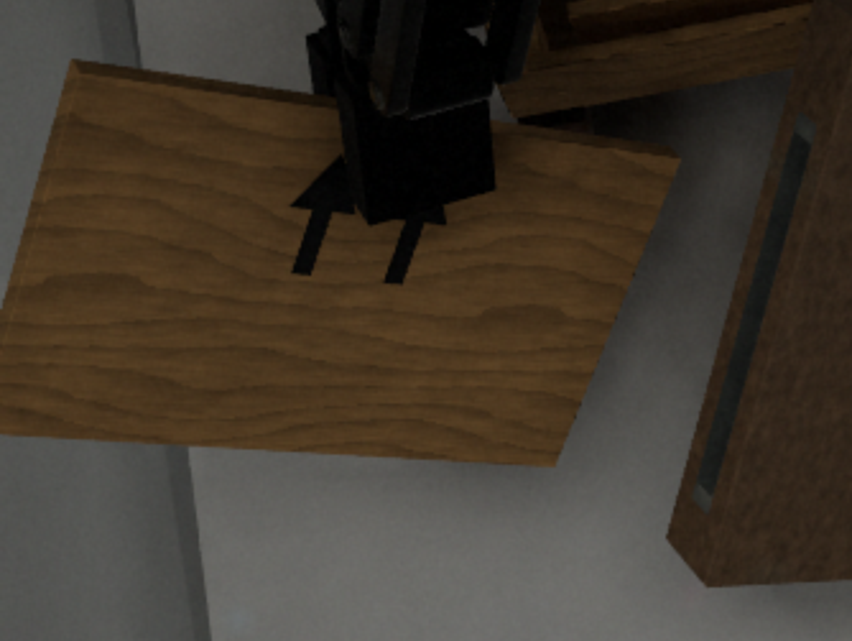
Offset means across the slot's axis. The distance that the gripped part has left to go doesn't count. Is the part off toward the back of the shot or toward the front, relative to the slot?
Toward the back
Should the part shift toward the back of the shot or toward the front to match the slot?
Toward the front
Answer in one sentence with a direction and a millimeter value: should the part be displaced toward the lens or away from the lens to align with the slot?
It should be displaced 30 mm toward the lens.
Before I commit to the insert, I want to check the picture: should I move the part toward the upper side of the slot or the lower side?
Move it toward the lower side in the picture.
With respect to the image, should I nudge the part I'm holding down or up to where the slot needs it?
down
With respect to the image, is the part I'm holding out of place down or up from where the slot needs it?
up
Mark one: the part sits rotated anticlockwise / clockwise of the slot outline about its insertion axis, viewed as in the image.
clockwise
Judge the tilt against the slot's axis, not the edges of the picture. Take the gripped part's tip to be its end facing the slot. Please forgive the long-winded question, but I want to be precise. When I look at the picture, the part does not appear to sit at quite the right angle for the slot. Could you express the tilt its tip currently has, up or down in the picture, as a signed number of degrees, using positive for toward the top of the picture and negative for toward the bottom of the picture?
-4°
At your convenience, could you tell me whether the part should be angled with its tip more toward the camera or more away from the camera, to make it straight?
Toward
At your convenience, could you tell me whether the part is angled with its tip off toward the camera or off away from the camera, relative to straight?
Away
